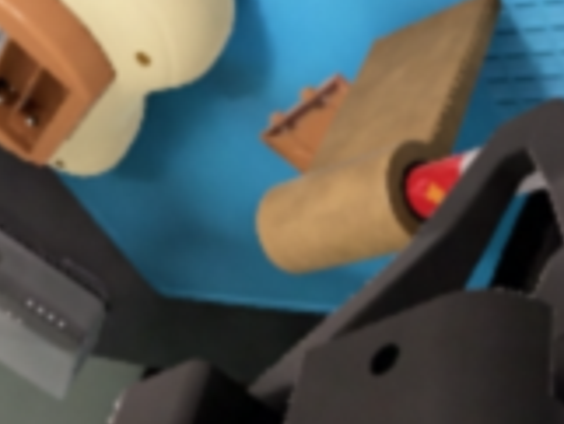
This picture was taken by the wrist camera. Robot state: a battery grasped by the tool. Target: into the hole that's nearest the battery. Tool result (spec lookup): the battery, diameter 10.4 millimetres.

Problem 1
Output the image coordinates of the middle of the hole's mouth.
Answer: (423, 191)
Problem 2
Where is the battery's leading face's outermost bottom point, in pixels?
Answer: (426, 218)
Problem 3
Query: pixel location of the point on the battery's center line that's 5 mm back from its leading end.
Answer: (437, 188)
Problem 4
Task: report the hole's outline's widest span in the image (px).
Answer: 65 px
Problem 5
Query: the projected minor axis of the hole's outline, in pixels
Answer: 42 px
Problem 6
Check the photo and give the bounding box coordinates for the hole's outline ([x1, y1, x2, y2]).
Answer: [400, 160, 445, 223]
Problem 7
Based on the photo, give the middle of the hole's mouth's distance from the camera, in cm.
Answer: 17.9 cm
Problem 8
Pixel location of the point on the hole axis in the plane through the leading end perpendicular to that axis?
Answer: (424, 191)
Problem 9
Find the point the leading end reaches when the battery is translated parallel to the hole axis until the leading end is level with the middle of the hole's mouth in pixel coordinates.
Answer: (418, 194)
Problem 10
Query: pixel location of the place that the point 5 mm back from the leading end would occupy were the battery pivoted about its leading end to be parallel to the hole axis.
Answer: (437, 188)
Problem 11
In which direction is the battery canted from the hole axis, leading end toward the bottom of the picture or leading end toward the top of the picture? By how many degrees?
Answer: 0 degrees
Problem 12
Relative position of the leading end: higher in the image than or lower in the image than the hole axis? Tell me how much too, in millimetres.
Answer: 0 mm
